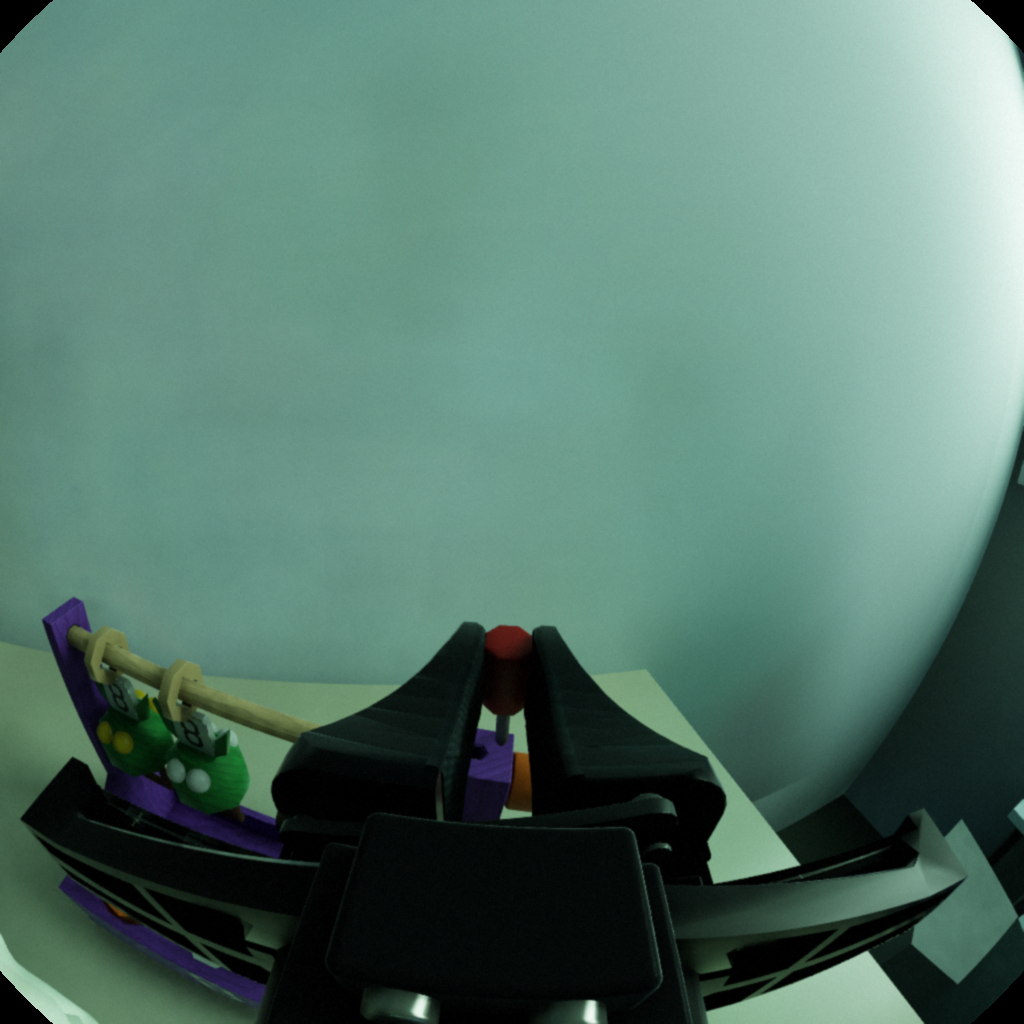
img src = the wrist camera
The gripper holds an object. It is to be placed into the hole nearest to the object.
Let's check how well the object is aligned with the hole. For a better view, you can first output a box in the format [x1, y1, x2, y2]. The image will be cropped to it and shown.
[430, 660, 550, 780]
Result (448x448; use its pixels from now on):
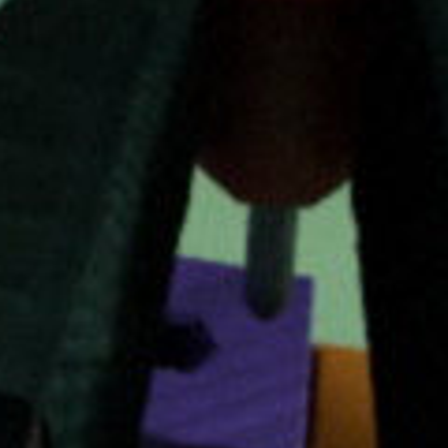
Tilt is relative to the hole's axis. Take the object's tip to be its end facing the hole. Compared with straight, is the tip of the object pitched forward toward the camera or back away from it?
The tip is pitched back away from the camera.
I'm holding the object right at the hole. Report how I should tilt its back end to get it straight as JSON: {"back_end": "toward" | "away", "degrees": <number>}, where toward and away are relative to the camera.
{"back_end": "away", "degrees": 10}
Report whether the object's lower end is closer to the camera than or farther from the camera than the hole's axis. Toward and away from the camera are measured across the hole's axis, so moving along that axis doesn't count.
farther
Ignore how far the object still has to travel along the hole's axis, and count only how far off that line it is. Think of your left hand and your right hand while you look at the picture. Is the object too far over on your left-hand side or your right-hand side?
It's too far over on the right-hand side.
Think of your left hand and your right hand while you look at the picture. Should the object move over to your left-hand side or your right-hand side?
It should move over to the left-hand side.
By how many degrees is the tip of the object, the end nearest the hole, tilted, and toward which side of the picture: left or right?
6° to the right
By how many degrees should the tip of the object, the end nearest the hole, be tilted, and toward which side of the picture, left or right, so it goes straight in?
6° to the left
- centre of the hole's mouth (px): [171, 341]
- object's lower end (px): [266, 313]
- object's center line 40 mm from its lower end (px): [288, 7]
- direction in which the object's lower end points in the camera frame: [-0.05, 0.87, 0.49]
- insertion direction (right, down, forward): [-0.18, 0.93, 0.33]
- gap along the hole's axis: 3.5 mm
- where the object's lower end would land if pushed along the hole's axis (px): [259, 339]
